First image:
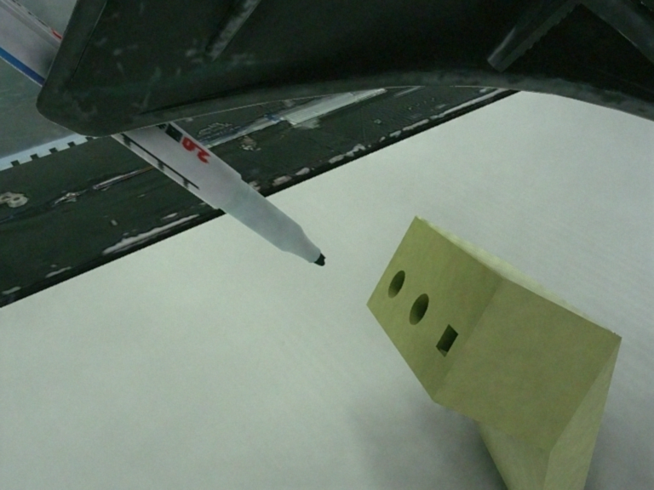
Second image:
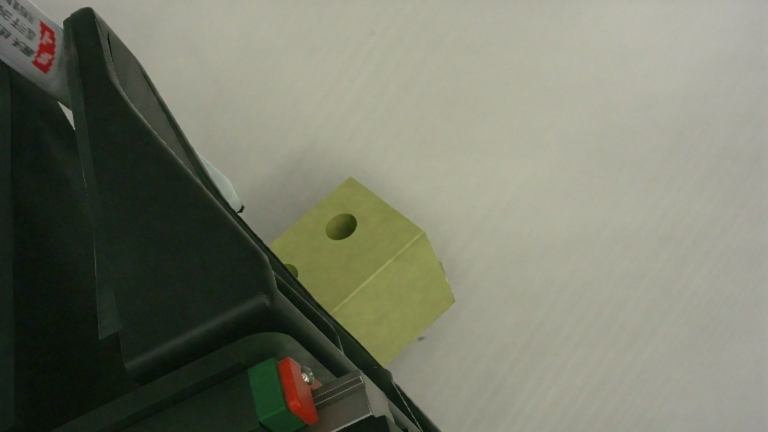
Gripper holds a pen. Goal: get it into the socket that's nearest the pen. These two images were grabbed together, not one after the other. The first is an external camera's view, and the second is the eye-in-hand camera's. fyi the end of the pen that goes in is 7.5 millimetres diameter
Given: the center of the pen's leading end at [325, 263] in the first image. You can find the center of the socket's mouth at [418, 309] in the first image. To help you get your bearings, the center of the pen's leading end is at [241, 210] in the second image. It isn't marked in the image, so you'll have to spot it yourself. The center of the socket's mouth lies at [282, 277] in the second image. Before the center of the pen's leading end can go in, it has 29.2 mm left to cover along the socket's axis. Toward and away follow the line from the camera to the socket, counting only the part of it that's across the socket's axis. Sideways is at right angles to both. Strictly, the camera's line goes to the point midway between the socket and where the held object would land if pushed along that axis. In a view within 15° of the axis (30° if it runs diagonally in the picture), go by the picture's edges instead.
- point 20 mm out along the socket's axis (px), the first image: [355, 279]
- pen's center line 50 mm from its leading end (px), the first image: [170, 149]
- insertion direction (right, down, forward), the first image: [0.86, 0.42, 0.28]
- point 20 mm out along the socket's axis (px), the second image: [253, 234]
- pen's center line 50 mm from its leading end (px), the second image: [131, 123]
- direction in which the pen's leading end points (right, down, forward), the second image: [0.30, 0.35, 0.89]
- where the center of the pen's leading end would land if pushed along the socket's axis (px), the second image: [284, 276]
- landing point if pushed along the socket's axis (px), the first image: [418, 307]
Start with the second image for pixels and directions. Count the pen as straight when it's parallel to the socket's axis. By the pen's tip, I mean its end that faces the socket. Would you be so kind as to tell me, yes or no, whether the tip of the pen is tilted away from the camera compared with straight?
Yes
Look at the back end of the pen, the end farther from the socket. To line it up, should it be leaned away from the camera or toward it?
Away
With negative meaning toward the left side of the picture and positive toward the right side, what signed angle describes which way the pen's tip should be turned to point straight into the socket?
-9.9°
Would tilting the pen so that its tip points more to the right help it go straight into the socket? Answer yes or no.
no
